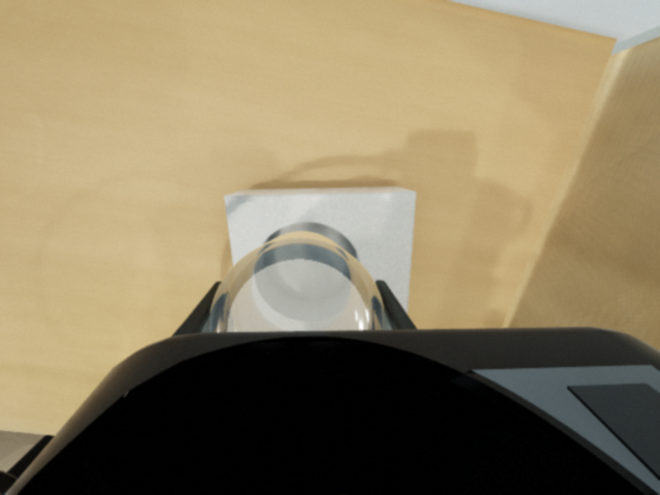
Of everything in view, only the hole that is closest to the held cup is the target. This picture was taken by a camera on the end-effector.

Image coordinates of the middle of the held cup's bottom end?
x=302, y=284
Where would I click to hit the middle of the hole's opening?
x=307, y=274
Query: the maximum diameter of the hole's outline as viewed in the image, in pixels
107 px
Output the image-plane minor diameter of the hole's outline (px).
99 px
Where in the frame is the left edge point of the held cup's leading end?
x=248, y=275
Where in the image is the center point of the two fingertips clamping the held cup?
x=300, y=291
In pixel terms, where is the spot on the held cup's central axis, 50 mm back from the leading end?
x=300, y=303
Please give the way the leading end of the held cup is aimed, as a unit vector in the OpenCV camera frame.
[-0.09, -0.06, 0.99]
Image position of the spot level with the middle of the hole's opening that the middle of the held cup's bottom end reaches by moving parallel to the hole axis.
x=303, y=278
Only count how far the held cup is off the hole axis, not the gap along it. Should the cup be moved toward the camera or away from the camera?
toward the camera
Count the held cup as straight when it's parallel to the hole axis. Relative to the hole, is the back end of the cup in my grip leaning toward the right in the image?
Yes
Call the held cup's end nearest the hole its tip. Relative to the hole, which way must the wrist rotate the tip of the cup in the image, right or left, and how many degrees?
Right, 1.6 degrees
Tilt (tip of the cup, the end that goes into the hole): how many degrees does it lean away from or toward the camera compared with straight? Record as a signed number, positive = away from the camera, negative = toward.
13.8°
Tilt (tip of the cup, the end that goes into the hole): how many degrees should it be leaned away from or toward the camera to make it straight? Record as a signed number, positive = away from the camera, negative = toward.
-13.8°
